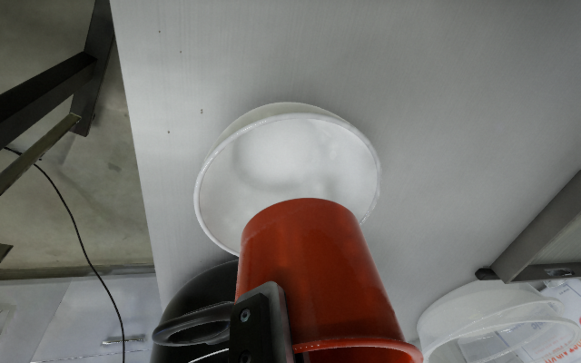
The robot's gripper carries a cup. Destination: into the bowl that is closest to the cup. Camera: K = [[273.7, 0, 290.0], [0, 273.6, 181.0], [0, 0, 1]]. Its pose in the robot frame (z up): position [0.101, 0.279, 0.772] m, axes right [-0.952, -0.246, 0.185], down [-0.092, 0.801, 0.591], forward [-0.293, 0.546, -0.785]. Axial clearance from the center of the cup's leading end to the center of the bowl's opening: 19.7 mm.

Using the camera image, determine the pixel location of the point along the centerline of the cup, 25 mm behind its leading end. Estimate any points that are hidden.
(305, 270)

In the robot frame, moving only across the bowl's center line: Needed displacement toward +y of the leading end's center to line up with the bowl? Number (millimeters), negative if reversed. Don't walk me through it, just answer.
-13

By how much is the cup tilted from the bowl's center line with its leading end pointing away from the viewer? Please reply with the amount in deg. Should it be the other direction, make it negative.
-3

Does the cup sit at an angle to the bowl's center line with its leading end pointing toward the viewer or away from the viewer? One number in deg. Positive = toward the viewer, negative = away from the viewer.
3

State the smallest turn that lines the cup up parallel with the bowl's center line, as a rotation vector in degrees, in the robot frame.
[6, -4, 0]

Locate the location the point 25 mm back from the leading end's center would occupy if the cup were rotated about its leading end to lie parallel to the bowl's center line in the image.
(309, 268)

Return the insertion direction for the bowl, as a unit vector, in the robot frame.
[0.00, 0.00, -1.00]

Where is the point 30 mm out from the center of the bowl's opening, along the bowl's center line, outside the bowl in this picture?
(302, 235)

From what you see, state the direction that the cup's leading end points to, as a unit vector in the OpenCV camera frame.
[-0.09, -0.66, 0.75]

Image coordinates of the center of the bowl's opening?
(293, 203)

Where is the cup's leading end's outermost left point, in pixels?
(244, 248)

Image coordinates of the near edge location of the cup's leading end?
(288, 197)

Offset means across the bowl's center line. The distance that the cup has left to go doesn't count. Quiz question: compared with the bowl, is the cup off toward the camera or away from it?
Away from it

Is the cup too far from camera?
Yes

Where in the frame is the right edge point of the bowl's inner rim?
(378, 178)

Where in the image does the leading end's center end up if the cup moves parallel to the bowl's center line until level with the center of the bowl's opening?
(294, 216)

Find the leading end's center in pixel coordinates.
(300, 237)

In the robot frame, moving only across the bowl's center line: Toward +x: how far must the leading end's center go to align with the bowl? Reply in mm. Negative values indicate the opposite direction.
5
